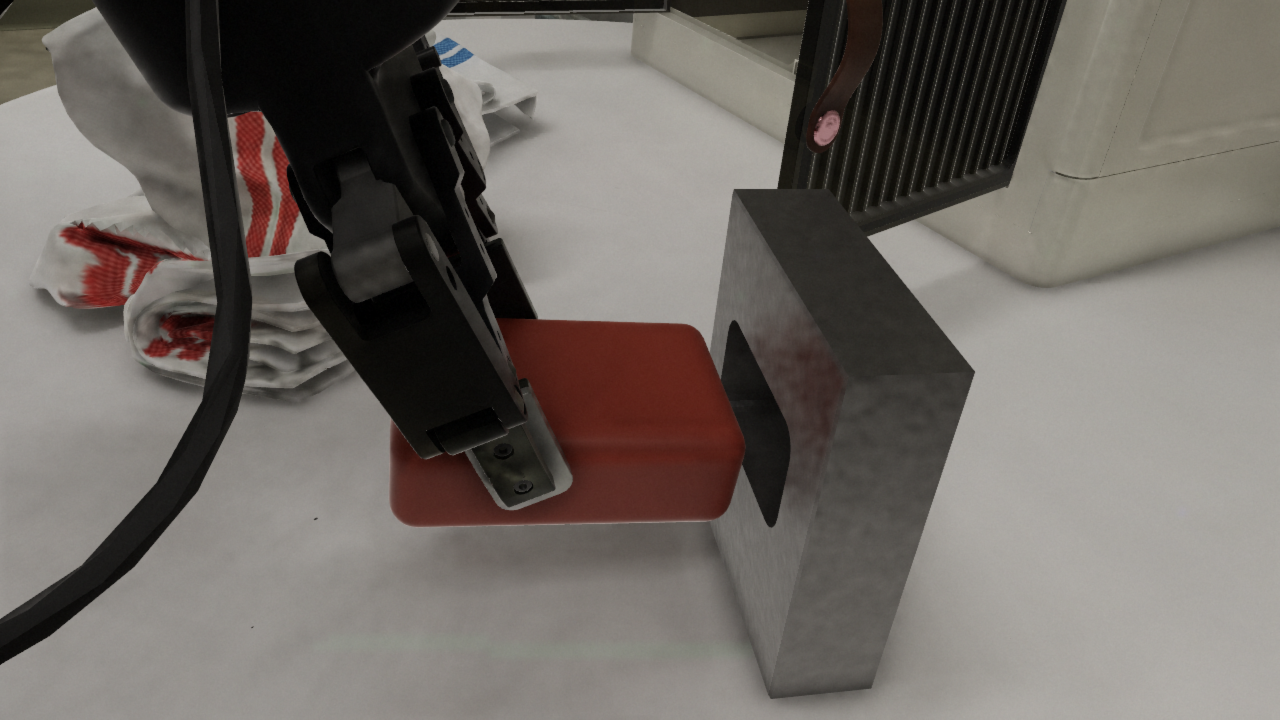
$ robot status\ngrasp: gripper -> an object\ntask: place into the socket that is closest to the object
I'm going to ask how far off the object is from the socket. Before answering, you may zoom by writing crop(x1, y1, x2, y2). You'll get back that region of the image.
crop(380, 200, 810, 630)
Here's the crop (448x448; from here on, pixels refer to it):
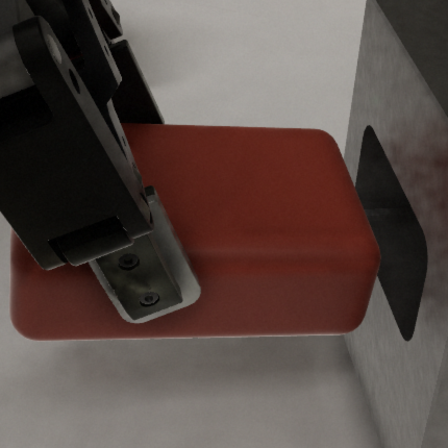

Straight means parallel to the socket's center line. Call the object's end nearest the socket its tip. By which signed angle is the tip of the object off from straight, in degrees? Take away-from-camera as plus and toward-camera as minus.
+3°

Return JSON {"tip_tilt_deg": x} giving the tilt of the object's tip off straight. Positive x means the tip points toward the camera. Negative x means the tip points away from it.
{"tip_tilt_deg": -3}

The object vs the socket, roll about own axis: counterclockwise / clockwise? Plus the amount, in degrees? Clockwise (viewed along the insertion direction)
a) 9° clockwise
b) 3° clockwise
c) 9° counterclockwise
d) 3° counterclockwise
b

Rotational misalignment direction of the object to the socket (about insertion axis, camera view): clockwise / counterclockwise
clockwise

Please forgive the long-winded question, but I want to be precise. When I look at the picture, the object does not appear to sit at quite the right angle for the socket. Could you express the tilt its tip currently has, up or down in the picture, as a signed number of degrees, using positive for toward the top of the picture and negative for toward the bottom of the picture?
-3°

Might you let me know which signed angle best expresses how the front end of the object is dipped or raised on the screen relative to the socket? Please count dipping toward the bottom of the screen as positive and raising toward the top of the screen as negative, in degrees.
+3°

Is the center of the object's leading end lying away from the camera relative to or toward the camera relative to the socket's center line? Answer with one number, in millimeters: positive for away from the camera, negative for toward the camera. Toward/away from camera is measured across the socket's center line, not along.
3.6

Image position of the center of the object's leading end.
[350, 227]

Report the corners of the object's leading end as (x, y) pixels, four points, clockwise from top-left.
[337, 134], [387, 255], [365, 329], [321, 203]

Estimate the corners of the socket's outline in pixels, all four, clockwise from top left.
[366, 114], [431, 248], [409, 354], [351, 211]

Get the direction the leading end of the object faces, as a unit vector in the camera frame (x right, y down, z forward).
[0.97, 0.02, 0.24]

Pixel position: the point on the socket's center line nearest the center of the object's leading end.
[354, 229]

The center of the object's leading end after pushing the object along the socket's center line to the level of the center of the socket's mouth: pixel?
[382, 225]

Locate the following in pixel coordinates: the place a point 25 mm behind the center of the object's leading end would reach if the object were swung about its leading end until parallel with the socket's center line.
[270, 230]
